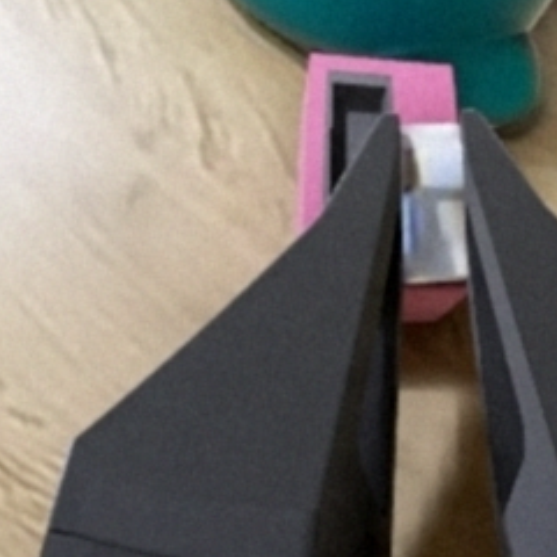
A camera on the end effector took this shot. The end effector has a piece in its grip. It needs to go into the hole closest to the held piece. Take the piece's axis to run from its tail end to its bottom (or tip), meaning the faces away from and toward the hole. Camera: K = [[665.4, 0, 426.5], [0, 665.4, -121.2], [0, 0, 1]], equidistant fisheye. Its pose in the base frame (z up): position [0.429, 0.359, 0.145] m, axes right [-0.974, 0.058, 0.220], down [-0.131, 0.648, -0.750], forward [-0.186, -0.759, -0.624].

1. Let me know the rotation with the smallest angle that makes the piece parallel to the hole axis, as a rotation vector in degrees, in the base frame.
[10, -5, 0]
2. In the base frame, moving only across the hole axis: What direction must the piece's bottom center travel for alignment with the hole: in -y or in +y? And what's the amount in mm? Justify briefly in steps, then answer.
Move right ≈ -16.1 mm, along [-0.92, 0.39, 0.00]
Move away from the camera ≈ 11.2 mm, along [-0.39, -0.92, 0.00]
y: -16.1 × 0.39 + 11.2 × -0.92 = -16.6 mm
So: -y, 16.6 mm
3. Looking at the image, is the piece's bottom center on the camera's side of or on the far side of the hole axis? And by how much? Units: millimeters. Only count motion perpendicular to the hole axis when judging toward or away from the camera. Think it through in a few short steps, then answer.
Bottom at [428, 208], hole at [359, 143]
Gap along the axis ≈ 8.9 mm
Pushed straight in, it lands at [417, 225]
Its miss has a component of 52.9 px towards the camera
Scale that way ≈ 4.73 px/mm
Offset = 52.9 / 4.73 = 11.2 mm
So: Camera's side, 11.2 mm
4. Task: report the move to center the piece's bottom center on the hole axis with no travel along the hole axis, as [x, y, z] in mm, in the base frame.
[10.4, -16.6, 0.0]
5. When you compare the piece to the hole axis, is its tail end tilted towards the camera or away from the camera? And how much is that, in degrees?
Towards, 12°
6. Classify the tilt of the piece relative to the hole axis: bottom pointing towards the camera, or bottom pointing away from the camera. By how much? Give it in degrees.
Away, 12°
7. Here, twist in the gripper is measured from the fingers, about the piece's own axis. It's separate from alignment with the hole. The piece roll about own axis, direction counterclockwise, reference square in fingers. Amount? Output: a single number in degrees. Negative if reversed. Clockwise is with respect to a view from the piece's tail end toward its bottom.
2
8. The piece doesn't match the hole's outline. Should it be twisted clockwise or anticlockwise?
clockwise
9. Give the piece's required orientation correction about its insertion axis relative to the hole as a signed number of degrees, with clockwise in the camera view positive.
2°
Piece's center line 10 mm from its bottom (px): [437, 196]
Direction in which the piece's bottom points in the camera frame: [-0.14, 0.63, 0.76]
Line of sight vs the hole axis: 28°
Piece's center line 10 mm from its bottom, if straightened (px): [442, 185]
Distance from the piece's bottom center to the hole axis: 19.6 mm
